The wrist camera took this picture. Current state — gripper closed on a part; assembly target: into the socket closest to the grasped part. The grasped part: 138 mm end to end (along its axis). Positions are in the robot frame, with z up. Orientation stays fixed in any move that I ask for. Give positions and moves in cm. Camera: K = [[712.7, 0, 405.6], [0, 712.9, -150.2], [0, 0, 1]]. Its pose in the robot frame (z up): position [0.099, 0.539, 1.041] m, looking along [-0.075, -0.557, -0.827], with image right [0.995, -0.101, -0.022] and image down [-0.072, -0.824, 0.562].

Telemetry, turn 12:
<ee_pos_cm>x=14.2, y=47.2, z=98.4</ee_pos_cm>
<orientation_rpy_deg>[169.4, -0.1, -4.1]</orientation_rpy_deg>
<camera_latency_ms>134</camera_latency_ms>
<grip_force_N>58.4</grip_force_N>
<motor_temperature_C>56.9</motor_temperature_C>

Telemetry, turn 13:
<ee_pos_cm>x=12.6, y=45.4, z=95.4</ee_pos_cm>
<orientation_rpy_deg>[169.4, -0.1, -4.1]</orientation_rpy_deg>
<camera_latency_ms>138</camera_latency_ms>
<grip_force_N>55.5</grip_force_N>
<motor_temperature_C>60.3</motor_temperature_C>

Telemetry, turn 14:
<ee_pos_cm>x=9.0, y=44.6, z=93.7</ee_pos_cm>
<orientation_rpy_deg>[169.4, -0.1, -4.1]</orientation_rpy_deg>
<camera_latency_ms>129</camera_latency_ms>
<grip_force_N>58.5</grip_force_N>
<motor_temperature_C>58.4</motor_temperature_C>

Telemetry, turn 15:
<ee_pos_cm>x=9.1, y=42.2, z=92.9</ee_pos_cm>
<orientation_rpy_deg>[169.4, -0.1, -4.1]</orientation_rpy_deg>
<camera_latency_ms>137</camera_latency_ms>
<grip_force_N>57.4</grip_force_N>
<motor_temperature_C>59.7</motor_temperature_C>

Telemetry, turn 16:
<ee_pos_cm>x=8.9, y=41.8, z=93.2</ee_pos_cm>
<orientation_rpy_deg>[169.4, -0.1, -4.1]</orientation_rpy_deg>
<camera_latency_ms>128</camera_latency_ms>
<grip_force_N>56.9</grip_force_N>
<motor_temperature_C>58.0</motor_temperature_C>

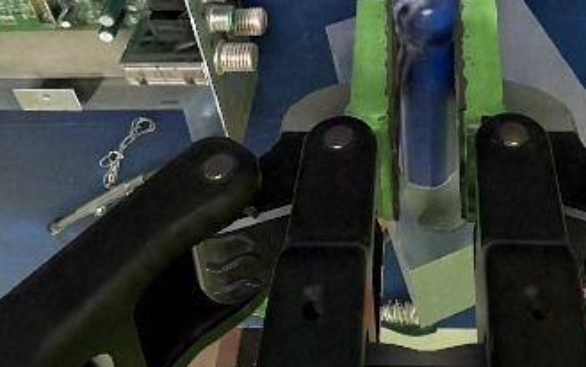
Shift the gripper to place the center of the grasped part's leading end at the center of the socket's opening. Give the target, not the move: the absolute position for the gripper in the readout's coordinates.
x=9.1, y=40.0, z=92.9

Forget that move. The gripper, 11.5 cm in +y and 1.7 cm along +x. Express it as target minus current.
x=1.7, y=11.5, z=0.0

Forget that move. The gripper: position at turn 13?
x=12.6, y=45.4, z=95.4

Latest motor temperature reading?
58.0 C
